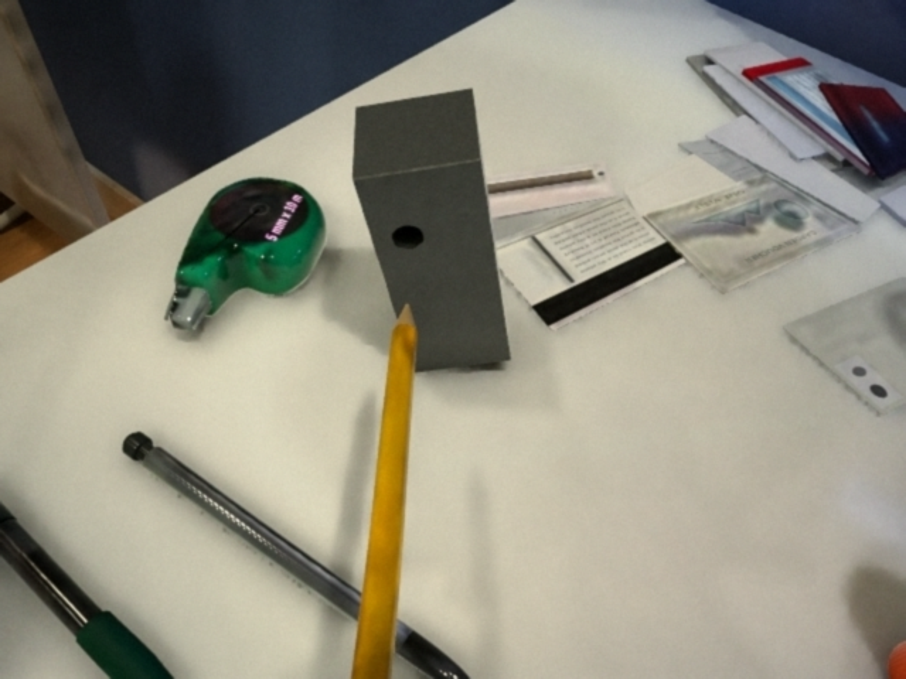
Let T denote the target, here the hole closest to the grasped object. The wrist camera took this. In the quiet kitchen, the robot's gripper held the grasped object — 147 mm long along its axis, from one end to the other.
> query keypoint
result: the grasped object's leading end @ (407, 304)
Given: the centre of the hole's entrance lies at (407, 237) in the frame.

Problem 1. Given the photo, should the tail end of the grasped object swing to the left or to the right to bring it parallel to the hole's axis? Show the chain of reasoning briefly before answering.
Leading end at (407, 304)
50 mm back along its center line: (396, 422)
If it were straight, that would be at (409, 448)
The difference has a component of 12.9 px to the left
At about 3.98 px/mm, that's 12.9 / 3.98 = 3.2 mm
Its tail end leans asin(3.2 / 50) = 4° that way, so its leading end points to the right
Answer: Right

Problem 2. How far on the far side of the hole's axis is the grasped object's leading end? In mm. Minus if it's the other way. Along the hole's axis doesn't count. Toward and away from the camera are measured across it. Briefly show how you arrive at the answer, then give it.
Leading end at (407, 304), hole at (407, 237)
Gap along the axis ≈ 27.1 mm
Pushed straight in, it lands at (406, 241)
Its miss has a component of 4.3 px further from the camera
Scale that way ≈ 2.32 px/mm
Offset = 4.3 / 2.32 = 1.9 mm
Answer: 1.9

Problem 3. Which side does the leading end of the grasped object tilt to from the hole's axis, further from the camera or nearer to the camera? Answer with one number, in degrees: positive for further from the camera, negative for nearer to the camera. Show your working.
If it were straight, the grasped object would be seen about 48° from end-on
It's seen about 36° from end-on
Its tail end leans 48 - 36 = 12° nearer to the camera, so its leading end points further from the camera
Answer: 12
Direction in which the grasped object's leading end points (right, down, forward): [0.01, -0.62, 0.79]
